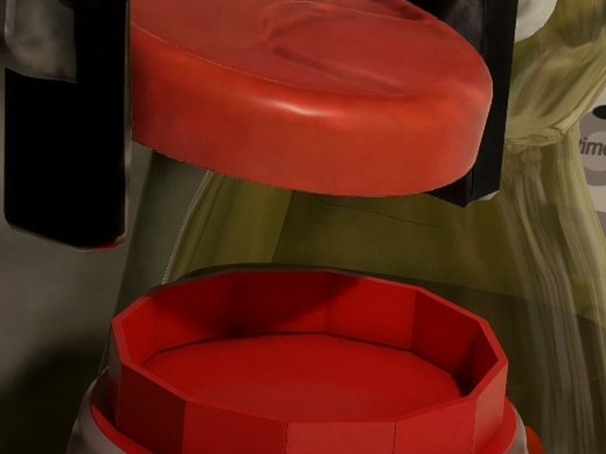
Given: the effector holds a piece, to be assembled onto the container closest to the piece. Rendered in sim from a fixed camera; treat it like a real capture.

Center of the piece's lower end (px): (264,104)
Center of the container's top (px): (310,339)
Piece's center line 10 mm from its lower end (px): (279,43)
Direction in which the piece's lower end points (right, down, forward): [-0.27, 0.91, 0.31]
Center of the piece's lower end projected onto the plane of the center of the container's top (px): (251,294)
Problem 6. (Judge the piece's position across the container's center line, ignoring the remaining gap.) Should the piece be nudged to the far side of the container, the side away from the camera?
No
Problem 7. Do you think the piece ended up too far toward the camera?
No
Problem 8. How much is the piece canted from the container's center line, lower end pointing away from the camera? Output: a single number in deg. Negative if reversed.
2
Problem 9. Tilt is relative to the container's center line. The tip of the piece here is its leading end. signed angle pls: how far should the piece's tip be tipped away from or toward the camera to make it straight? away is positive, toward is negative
-2°
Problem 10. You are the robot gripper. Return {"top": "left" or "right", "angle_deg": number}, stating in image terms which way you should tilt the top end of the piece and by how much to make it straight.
{"top": "left", "angle_deg": 10}
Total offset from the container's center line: 18.6 mm
